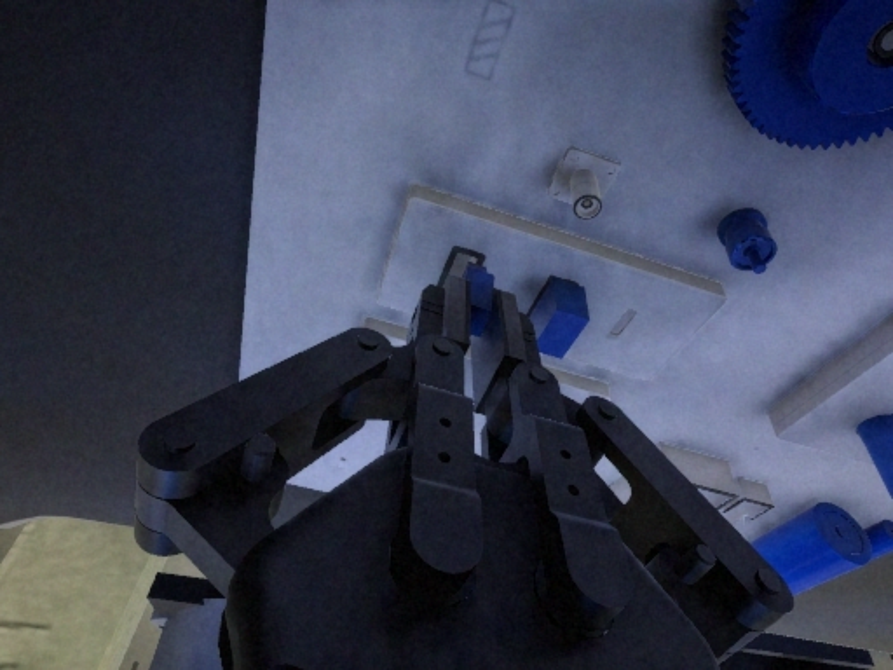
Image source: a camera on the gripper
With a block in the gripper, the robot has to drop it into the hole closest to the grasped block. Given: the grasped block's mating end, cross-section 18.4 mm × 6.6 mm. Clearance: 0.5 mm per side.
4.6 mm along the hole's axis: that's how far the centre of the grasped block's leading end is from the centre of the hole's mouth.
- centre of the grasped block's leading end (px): (468,287)
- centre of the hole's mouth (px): (458,275)
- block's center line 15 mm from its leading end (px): (470,305)
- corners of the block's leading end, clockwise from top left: (468,261), (486,266), (468,312), (450,307)
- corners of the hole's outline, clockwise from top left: (457,252), (478,258), (460,297), (440,291)
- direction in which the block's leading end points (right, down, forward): [-0.02, -0.46, 0.89]
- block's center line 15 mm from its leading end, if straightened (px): (465,317)
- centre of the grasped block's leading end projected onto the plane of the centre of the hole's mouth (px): (468,278)
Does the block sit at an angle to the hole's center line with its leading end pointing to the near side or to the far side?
far side
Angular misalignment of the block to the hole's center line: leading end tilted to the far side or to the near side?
far side
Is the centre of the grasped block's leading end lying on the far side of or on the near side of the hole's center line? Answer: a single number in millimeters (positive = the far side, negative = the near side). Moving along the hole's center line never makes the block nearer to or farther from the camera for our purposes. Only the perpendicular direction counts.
1.1
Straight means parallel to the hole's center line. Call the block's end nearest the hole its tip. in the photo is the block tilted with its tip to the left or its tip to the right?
left
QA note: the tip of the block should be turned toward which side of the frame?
Right
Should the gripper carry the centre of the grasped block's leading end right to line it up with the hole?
no
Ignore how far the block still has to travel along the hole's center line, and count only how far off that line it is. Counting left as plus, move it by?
3.6 mm
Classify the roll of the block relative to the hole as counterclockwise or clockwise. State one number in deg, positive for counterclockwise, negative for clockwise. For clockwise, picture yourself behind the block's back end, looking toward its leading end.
0
